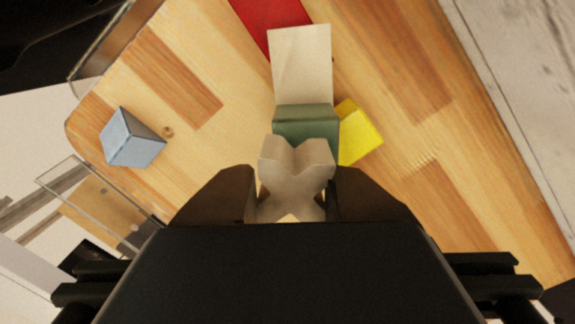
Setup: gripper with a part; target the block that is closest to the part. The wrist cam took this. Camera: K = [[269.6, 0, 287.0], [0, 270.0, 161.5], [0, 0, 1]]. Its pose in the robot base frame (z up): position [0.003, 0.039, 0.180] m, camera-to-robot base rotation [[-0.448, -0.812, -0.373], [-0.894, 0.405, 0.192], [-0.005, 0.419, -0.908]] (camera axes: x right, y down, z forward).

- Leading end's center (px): (292, 164)
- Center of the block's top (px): (306, 151)
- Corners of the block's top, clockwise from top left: (271, 119), (340, 116), (338, 180), (275, 182)
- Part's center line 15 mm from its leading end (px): (292, 182)
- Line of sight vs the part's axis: 25.1°
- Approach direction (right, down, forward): [0.00, -0.42, 0.91]
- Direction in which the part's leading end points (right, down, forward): [0.01, -0.42, 0.91]
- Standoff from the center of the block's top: 9.8 mm
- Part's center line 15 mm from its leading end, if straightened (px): (293, 182)
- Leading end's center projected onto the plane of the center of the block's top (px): (292, 154)
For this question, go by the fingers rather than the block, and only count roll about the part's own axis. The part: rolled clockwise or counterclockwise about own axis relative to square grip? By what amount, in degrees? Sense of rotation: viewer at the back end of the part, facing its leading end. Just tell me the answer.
7.7° clockwise
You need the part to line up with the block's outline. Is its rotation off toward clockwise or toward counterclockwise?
It's off toward clockwise.
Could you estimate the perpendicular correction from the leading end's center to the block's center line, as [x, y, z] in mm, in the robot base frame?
[-1.5, -6.1, 0.0]
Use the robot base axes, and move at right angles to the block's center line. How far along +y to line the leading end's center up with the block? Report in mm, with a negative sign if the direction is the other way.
-6.1
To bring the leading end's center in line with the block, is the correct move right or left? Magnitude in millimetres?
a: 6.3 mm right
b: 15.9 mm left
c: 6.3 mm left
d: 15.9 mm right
a
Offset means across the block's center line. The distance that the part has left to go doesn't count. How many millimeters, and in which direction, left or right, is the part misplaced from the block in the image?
6.3 mm, left
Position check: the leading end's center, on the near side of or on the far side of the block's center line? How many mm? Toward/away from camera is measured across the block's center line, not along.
0.8 mm to the far side
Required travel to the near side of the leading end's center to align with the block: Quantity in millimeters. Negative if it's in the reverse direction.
0.8
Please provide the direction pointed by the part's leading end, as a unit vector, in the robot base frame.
[-0.01, -0.01, -1.00]
